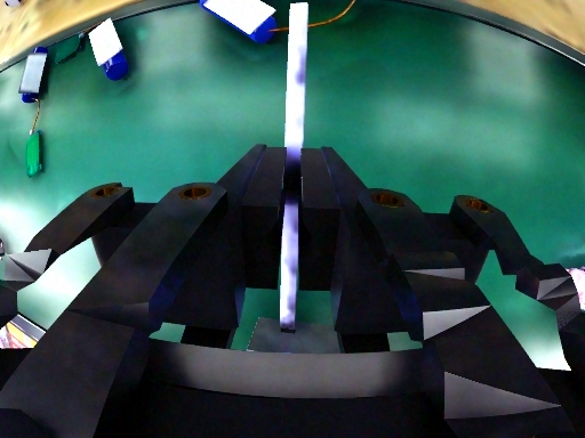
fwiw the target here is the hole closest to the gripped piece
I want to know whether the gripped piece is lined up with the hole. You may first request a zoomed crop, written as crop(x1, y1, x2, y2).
crop(210, 250, 330, 370)
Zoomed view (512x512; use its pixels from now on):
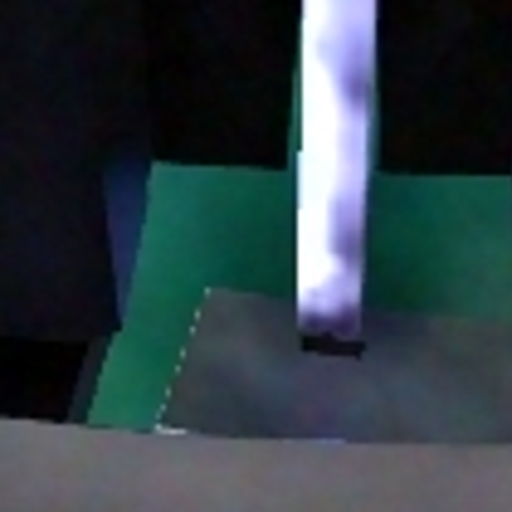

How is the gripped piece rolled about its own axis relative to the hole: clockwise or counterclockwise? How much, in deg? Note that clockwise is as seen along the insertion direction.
Can't tell exactly from this view: probably between 21 deg clockwise and 8 deg counterclockwise. I'd look again from closer, or from another side.

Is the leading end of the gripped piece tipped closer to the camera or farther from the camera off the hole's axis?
Closer

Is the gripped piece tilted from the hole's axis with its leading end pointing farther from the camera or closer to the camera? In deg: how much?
4 deg closer

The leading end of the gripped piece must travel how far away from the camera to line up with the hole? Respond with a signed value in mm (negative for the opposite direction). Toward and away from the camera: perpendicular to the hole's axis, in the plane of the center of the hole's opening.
-0.3

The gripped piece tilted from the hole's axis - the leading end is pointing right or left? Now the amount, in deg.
0 deg
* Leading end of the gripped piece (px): (329, 327)
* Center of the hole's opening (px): (330, 346)
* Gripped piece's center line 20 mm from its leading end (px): (334, 177)
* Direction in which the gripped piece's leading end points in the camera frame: [-0.04, 0.95, 0.30]
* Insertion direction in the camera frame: [-0.03, 0.93, 0.37]
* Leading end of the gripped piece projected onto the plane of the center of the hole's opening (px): (328, 344)
